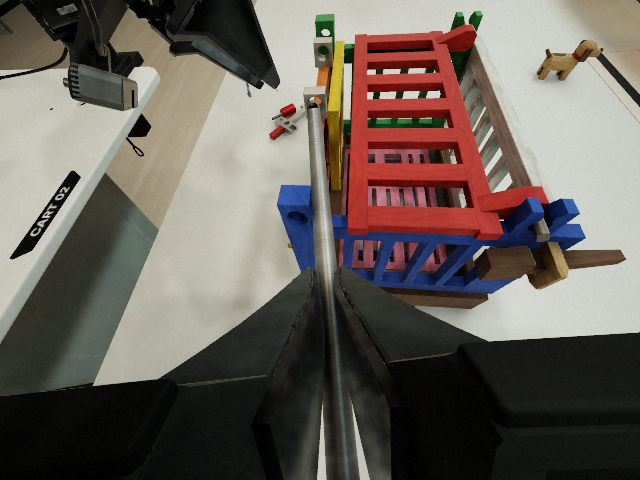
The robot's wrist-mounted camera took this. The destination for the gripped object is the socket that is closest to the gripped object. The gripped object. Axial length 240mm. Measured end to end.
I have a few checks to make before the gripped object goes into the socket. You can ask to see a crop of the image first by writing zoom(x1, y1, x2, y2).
zoom(250, 50, 350, 150)
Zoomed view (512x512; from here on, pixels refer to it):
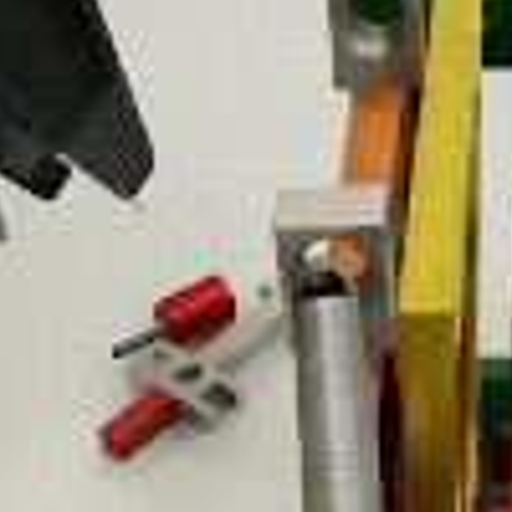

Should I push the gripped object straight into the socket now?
Not yet. Swing the gripped object's back end 7 deg left and 7 deg farther from the camera, pivoting on its leading end. Move the gripped object 1.5 mm right and 3.1 mm farther from the camera. Then slide it straight in.
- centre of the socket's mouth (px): [333, 278]
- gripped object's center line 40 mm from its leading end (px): [338, 467]
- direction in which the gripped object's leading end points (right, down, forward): [-0.06, -0.82, 0.57]
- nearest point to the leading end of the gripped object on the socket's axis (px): [330, 298]
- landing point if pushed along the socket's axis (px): [325, 253]
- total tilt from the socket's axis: 10 deg
